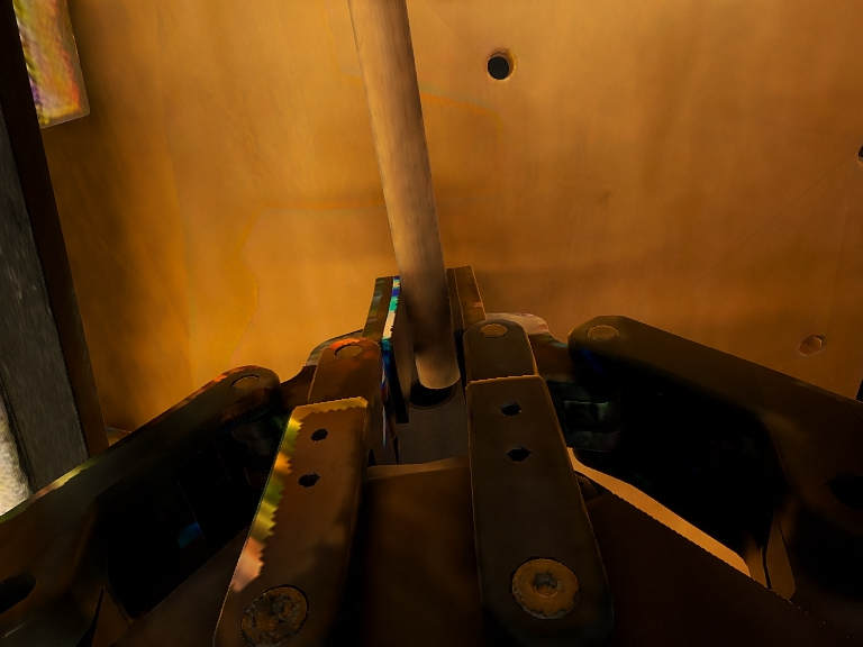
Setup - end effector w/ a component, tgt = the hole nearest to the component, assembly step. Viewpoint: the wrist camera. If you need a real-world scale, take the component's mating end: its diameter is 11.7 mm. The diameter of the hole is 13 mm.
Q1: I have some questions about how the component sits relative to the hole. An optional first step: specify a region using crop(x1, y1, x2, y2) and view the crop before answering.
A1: crop(310, 210, 510, 410)
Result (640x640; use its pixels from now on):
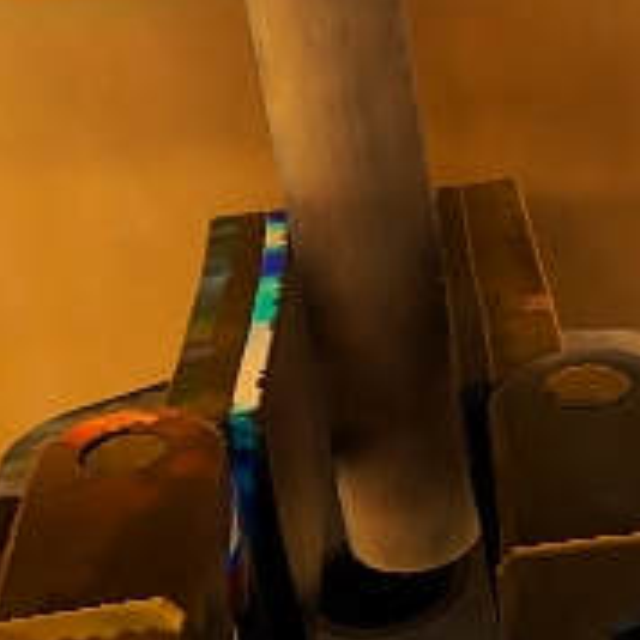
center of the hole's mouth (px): (383, 580)
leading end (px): (415, 537)
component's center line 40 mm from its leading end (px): (342, 102)
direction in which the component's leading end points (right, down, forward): [0.15, 0.88, 0.46]
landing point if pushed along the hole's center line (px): (424, 572)
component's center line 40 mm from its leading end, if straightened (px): (312, 114)
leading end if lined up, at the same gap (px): (374, 546)
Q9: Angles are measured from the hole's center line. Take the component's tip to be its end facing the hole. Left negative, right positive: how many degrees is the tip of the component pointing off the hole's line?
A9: -4°
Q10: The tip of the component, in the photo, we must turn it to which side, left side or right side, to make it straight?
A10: right
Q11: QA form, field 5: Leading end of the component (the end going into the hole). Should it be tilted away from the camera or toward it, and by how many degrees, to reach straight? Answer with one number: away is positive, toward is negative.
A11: 2°
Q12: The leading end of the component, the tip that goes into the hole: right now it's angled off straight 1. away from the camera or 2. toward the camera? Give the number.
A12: 2
